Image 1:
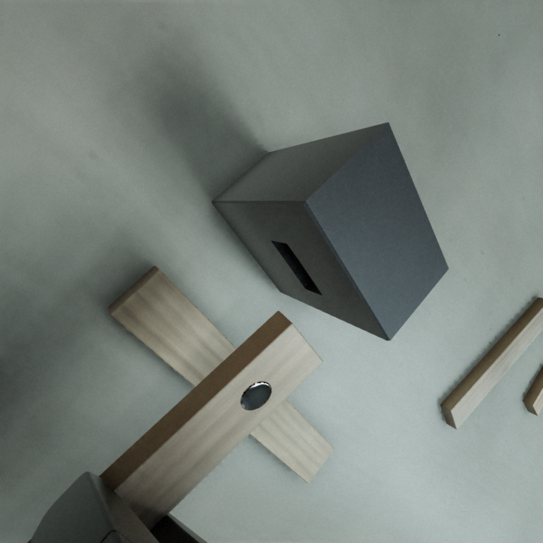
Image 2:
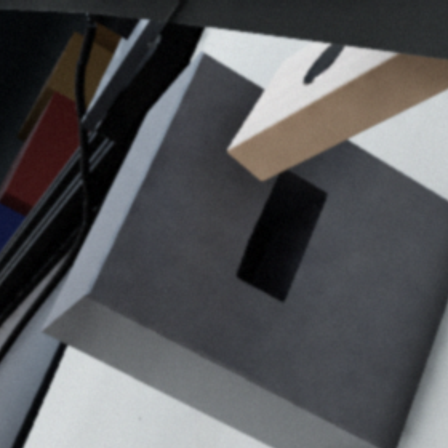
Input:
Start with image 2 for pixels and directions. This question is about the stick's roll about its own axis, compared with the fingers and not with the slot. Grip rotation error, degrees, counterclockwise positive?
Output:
-7°

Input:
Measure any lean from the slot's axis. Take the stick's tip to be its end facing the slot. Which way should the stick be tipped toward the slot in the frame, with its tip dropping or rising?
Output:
dropping

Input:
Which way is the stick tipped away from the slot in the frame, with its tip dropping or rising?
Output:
rising

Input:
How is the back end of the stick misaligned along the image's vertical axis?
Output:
Tilted down

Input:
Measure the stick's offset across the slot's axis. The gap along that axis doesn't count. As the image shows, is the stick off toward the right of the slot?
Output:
No

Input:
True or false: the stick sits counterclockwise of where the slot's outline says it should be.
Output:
False.

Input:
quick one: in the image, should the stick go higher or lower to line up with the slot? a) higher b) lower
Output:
b

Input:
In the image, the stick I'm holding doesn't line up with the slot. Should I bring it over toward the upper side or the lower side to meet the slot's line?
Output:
lower

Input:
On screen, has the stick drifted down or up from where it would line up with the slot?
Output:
Up

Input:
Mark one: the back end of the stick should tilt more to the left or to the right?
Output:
left

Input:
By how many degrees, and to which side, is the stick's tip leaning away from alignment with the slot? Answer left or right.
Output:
7 degrees, left
